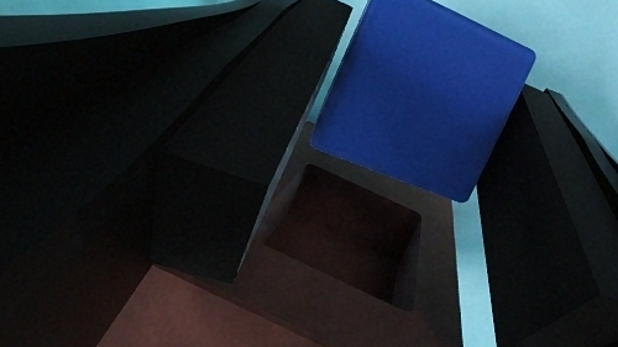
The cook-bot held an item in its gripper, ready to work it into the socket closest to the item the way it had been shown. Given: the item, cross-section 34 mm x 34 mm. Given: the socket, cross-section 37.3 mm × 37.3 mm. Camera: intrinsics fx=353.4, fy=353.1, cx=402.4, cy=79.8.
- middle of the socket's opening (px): (349, 222)
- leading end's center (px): (382, 150)
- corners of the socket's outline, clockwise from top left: (309, 162), (422, 214), (413, 315), (240, 233)
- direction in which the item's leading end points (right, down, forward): [-0.41, 0.91, 0.07]
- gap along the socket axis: 21 mm
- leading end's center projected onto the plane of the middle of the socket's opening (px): (350, 222)
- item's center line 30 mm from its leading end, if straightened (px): (435, 33)
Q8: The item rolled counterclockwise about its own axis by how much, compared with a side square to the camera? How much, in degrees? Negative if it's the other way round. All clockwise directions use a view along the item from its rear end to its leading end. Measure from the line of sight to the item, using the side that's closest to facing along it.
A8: 13
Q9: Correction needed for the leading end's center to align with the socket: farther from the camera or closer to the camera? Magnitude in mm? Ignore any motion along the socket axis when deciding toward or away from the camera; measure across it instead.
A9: 0 mm
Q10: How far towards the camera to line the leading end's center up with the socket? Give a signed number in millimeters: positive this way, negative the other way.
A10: 0
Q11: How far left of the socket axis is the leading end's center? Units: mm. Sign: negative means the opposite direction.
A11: 0
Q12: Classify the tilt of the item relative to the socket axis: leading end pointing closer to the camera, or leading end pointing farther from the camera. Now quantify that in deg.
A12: closer, 6°
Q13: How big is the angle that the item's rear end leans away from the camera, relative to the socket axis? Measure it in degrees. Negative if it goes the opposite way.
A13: 6
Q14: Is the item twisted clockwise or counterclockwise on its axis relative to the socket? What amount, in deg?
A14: counterclockwise, 13°
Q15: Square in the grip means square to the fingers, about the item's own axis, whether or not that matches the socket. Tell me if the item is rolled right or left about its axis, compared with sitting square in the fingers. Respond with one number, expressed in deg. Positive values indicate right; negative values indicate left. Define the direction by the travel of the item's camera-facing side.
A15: 0
